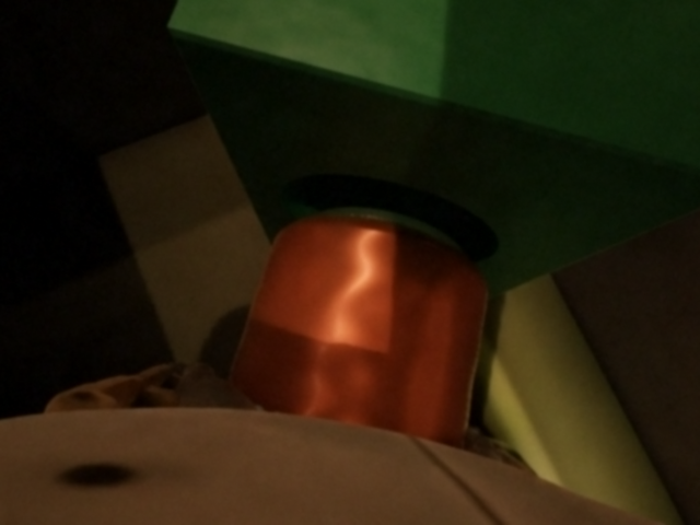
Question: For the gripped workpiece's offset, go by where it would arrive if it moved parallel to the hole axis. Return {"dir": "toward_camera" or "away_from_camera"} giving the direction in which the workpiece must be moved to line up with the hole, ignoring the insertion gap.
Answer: {"dir": "toward_camera"}

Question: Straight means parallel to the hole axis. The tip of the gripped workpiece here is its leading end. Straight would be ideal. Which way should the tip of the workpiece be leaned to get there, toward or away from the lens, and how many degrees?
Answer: Toward the lens, 5°

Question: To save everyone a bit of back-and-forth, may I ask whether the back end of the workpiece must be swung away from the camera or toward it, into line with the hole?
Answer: Away

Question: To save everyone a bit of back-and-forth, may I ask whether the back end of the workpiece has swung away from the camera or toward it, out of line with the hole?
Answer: Toward

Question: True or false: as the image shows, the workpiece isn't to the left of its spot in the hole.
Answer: True

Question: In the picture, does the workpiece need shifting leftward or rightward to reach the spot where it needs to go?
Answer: It needs shifting leftward.
